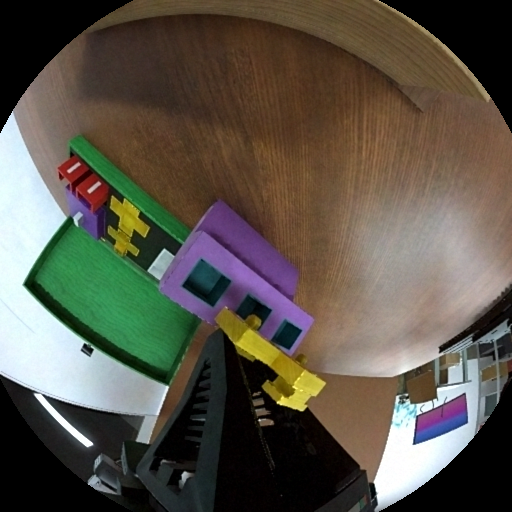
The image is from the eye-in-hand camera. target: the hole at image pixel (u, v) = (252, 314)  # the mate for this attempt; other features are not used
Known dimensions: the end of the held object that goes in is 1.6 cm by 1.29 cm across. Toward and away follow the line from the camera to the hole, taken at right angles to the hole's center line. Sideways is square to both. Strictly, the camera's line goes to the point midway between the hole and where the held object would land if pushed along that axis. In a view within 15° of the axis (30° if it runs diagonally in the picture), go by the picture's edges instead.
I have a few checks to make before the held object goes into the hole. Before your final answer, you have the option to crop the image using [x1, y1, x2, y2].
[170, 240, 330, 400]
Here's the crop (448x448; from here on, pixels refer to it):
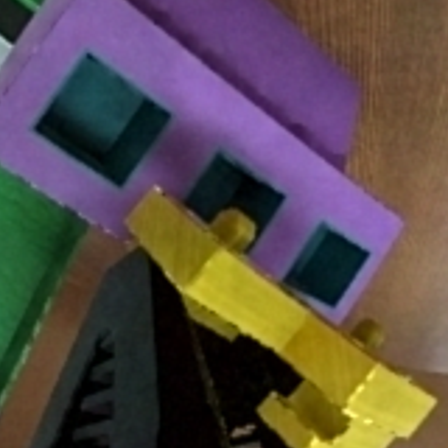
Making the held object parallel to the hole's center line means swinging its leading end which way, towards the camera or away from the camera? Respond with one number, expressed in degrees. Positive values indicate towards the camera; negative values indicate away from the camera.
-1
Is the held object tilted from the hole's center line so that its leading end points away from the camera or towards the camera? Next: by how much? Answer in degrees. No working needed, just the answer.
1° towards
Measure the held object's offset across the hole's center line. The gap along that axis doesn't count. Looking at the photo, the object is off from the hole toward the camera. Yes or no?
Yes
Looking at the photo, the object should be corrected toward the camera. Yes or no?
No
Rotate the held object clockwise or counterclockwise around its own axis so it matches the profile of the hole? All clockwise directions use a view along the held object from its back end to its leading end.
counterclockwise
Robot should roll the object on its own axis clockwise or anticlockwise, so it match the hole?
anticlockwise
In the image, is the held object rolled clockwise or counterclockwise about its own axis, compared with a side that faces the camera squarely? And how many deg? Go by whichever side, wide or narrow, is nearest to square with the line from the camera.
8° counterclockwise
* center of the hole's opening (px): (231, 208)
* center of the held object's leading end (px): (177, 244)
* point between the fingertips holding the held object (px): (174, 285)
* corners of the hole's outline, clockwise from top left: (220, 149), (286, 196), (243, 260), (171, 219)
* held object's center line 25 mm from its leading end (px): (241, 307)
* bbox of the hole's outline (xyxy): [171, 149, 286, 260]
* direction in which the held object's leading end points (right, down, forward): [-0.47, -0.08, 0.88]
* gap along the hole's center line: 3.0 mm
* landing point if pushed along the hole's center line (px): (171, 238)
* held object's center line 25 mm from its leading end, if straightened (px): (237, 307)
